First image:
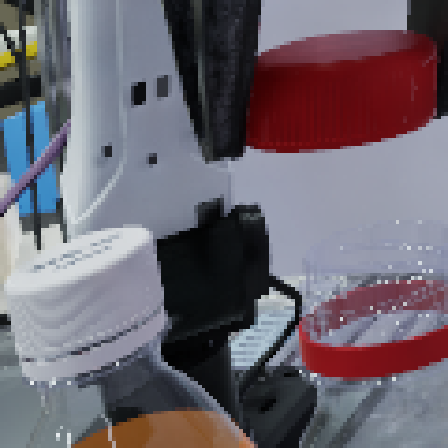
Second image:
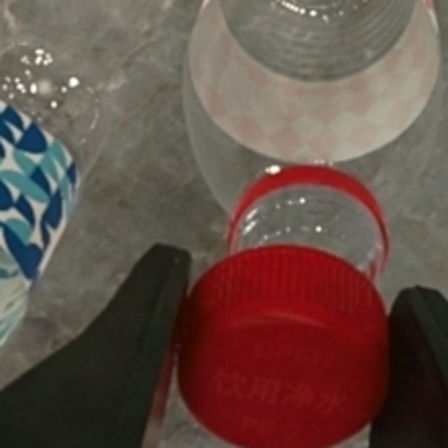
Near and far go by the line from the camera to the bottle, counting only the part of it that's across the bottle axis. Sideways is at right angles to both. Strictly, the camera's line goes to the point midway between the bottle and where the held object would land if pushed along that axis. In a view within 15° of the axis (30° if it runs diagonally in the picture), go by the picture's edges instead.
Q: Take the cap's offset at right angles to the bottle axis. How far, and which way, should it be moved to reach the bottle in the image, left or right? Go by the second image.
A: 3 mm right
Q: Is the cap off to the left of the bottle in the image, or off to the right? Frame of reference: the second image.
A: It's off to the left.
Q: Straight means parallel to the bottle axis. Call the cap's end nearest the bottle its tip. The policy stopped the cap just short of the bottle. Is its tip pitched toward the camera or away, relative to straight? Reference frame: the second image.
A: Its tip is pitched toward the camera.
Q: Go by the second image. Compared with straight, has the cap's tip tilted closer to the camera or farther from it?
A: Closer to the camera.
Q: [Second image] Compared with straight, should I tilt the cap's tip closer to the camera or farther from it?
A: Farther from the camera.
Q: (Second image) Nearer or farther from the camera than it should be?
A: nearer
